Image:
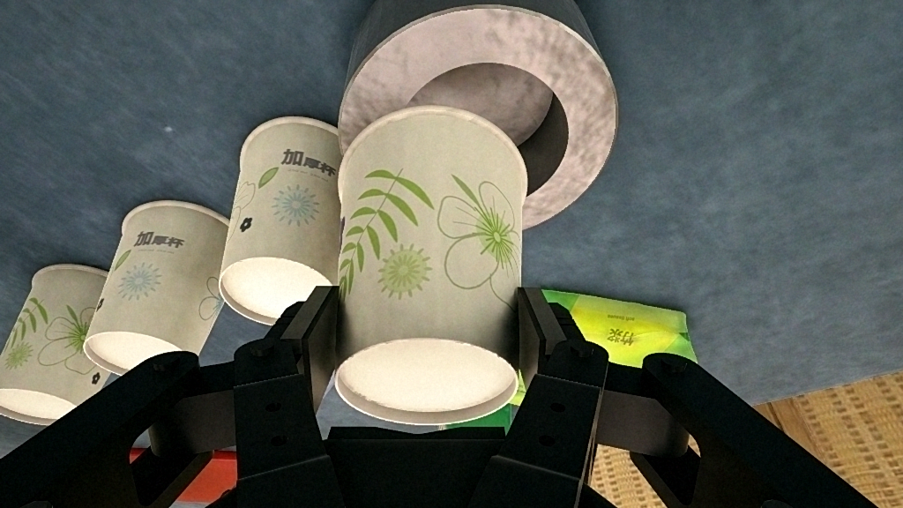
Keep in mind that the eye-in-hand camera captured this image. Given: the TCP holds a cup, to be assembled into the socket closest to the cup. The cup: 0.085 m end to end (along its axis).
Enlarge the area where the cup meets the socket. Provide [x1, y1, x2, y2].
[140, 0, 620, 480]
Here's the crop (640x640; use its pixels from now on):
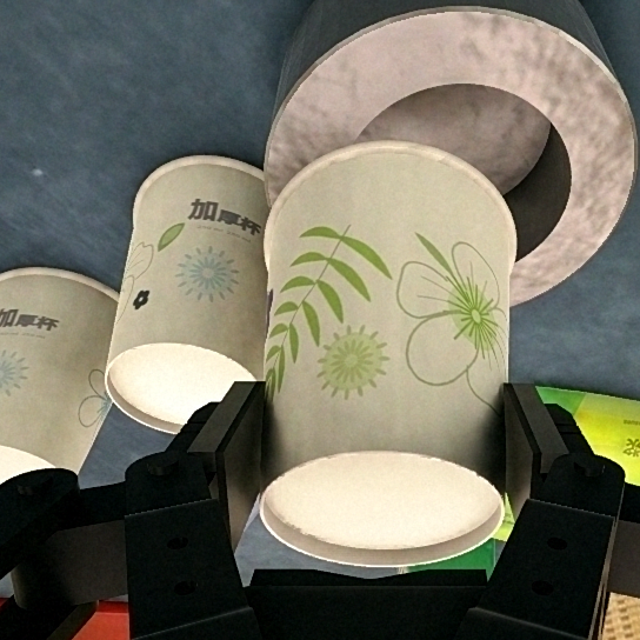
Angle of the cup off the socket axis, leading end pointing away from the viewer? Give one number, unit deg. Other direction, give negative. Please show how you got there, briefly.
Leading end at [386, 250]
50 mm back along its center line: [382, 384]
If it were straight, that would be at [387, 384]
The difference has a component of 0.3 px toward the viewer
At about 2.45 px/mm, that's 0.3 / 2.45 = 0.1 mm
Its tail end leans asin(0.1 / 50) = 0° that way
Answer: 0
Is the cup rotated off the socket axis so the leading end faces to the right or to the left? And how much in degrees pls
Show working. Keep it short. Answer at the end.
Leading end at [386, 250]
50 mm back along its center line: [382, 384]
If it were straight, that would be at [387, 384]
The difference has a component of 5.2 px to the left
At about 4.03 px/mm, that's 5.2 / 4.03 = 1.3 mm
Its tail end leans asin(1.3 / 50) = 1° that way, so its leading end points to the right
Answer: 1° right
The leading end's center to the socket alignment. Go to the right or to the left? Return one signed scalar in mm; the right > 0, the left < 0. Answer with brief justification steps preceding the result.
Leading end at [386, 250], socket at [450, 196]
Gap along the axis ≈ 25.0 mm
Pushed straight in, it lands at [386, 198]
Its miss has a component of 64.0 px to the left
Scale that way ≈ 3.11 px/mm
Offset = 64.0 / 3.11 = 20.6 mm
Answer: 20.6
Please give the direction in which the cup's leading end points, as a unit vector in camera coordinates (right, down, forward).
[-0.01, -0.75, 0.66]
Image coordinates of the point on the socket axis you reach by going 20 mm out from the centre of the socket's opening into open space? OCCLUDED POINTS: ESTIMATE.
[455, 236]
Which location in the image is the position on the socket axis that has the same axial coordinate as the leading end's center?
[456, 247]
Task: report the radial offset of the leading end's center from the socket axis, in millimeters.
20.6
